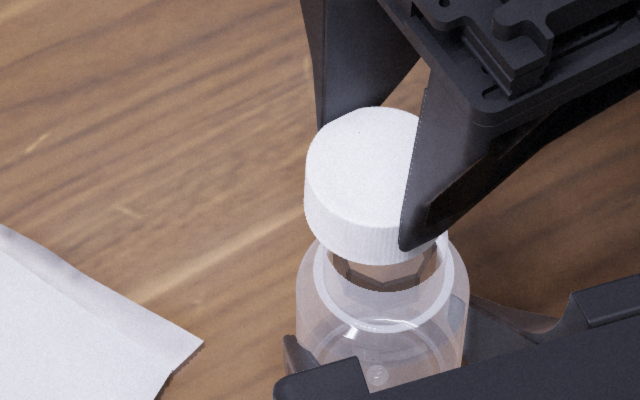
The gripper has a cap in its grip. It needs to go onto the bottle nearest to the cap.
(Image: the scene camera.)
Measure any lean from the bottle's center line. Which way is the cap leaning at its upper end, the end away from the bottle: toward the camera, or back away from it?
Back away from it
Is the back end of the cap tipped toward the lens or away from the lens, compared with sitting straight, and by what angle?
Away from the lens, 3°
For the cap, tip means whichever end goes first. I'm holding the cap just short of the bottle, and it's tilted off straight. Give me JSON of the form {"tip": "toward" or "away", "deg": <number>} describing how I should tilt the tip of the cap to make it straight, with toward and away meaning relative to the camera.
{"tip": "away", "deg": 3}
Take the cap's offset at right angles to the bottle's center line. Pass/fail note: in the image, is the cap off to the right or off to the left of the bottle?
Off to the left
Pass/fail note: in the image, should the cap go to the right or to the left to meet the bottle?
To the right
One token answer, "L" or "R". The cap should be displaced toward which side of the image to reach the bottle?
R
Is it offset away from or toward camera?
Away
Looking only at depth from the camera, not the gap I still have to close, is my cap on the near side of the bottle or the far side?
It's on the far side.
